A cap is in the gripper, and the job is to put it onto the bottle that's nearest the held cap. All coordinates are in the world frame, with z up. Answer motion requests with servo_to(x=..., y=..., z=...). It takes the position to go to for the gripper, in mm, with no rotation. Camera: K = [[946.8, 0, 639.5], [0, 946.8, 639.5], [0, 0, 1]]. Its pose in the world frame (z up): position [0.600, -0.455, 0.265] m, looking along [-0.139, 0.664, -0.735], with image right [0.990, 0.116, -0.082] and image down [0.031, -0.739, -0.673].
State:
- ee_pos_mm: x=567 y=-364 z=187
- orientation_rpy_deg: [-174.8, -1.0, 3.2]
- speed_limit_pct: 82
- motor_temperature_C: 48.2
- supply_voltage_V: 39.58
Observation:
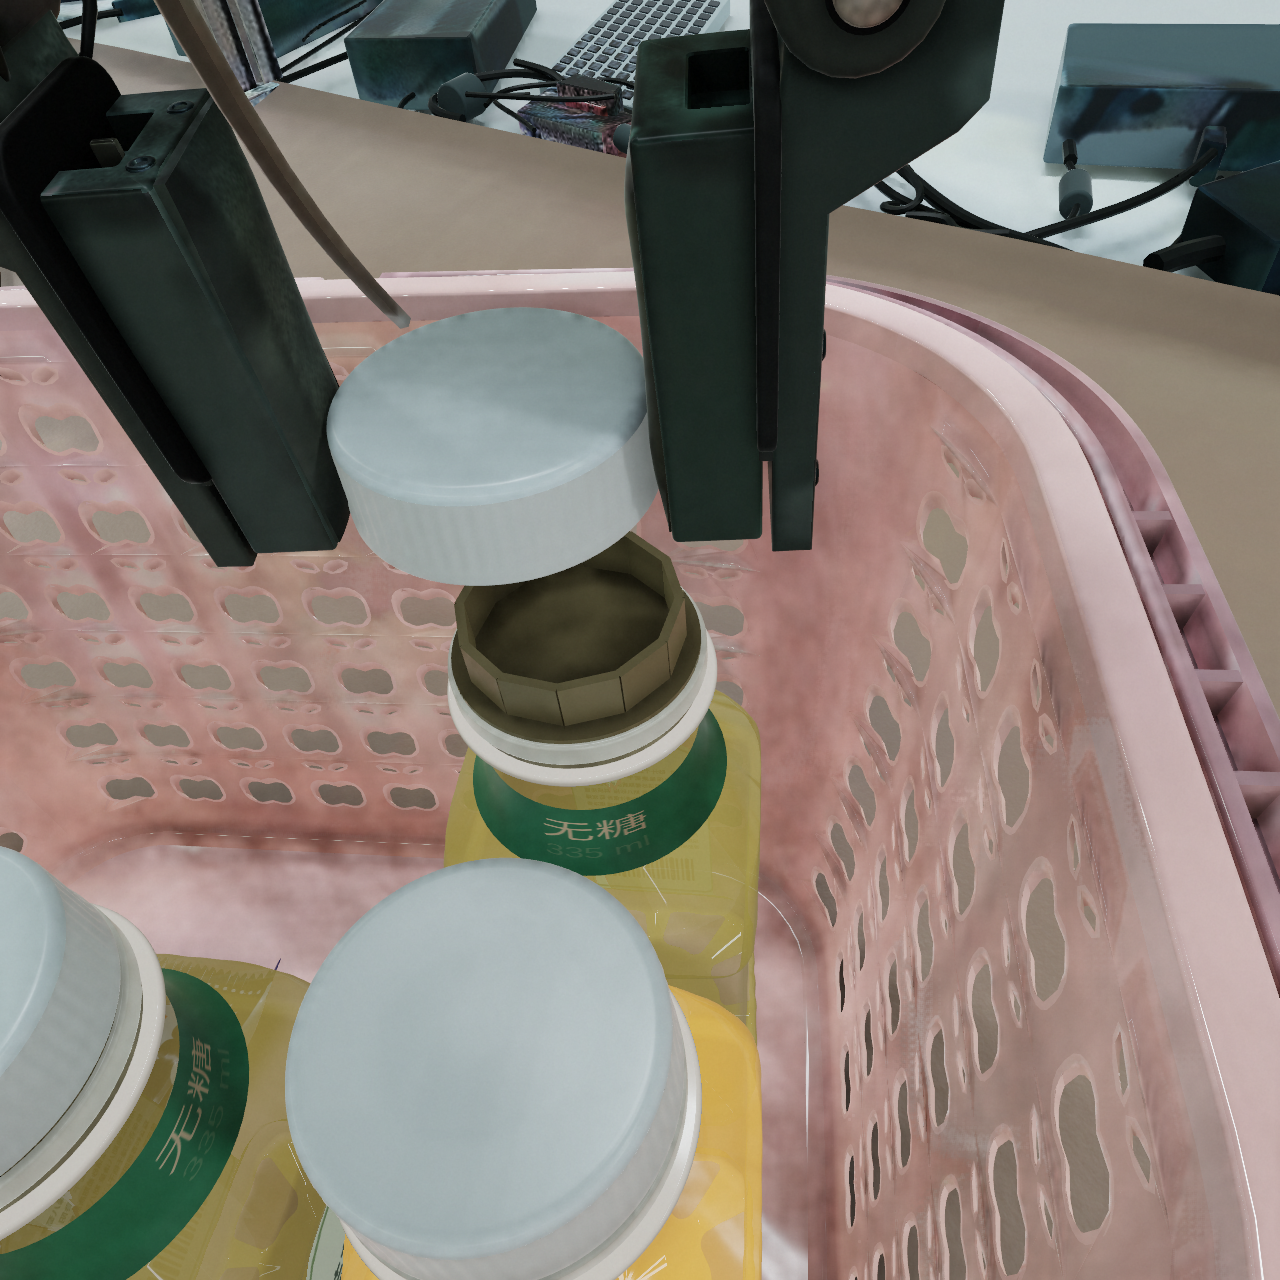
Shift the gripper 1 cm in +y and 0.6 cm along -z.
servo_to(x=567, y=-354, z=181)

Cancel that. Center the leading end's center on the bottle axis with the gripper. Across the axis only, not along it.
servo_to(x=571, y=-362, z=187)
